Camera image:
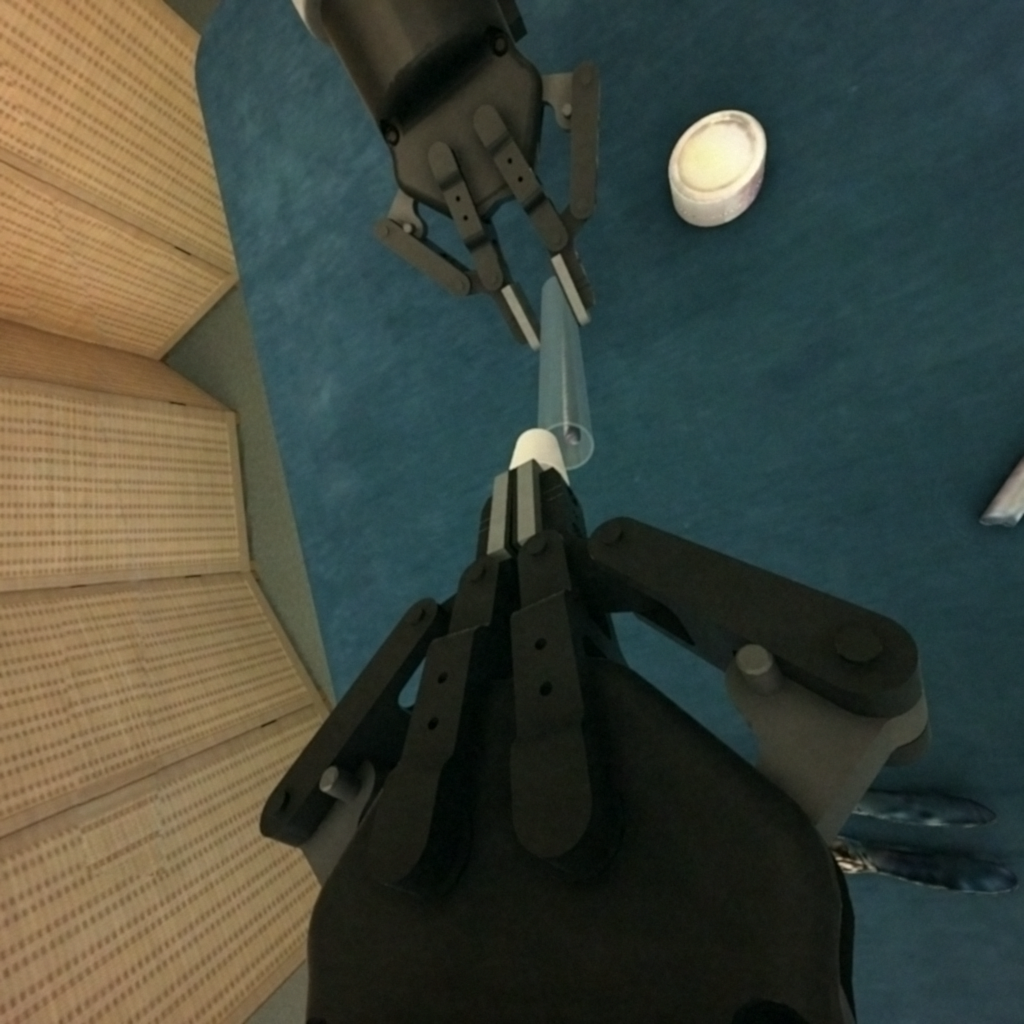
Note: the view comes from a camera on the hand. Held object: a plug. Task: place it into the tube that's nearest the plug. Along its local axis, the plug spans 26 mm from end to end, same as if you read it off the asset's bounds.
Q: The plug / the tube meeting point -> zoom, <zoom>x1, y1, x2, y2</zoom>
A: <zoom>470, 350, 640, 520</zoom>
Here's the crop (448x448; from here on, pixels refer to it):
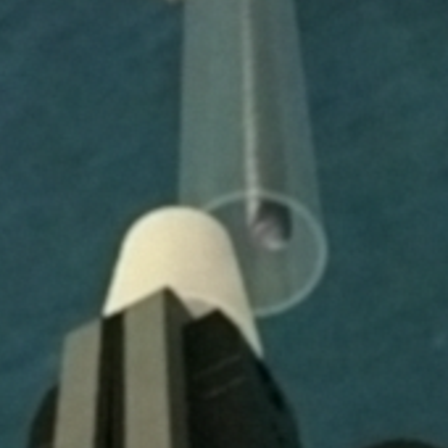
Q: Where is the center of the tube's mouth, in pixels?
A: (251, 257)
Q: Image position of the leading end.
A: (177, 252)
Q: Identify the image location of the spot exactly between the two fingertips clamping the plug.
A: (162, 395)
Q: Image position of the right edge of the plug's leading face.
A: (232, 251)
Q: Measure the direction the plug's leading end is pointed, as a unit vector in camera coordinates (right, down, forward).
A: [0.04, -0.64, 0.76]
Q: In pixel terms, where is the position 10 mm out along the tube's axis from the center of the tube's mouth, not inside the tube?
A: (253, 297)
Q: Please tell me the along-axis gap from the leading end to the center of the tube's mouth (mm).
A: 1.7 mm
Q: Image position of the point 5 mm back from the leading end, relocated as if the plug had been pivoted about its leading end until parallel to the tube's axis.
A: (177, 272)
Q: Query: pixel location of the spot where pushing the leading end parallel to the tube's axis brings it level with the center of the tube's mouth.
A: (177, 246)
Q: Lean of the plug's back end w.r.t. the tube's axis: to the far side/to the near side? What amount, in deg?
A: 0°
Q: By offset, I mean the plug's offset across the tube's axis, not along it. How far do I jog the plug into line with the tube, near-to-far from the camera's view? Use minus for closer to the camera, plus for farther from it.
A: +2.1 mm
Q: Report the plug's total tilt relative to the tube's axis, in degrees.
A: 1°
